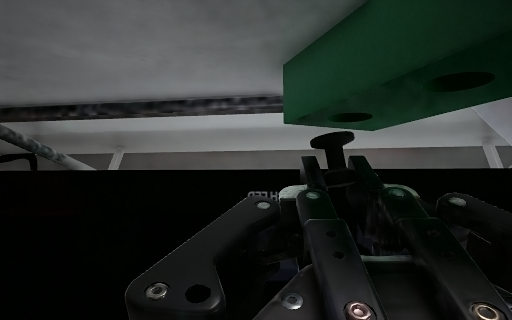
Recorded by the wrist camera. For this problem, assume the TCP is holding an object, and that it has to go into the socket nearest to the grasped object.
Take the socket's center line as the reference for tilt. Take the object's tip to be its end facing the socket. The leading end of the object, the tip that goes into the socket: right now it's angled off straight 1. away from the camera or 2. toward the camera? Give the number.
1
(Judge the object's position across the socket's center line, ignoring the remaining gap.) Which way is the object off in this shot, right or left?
It's off to the left.
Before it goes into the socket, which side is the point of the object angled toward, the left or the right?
It's angled toward the left.
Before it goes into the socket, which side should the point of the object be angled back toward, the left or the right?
It should be angled back toward the right.
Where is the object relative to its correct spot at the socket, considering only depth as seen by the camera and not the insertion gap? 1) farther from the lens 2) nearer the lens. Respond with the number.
2
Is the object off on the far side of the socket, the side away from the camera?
No
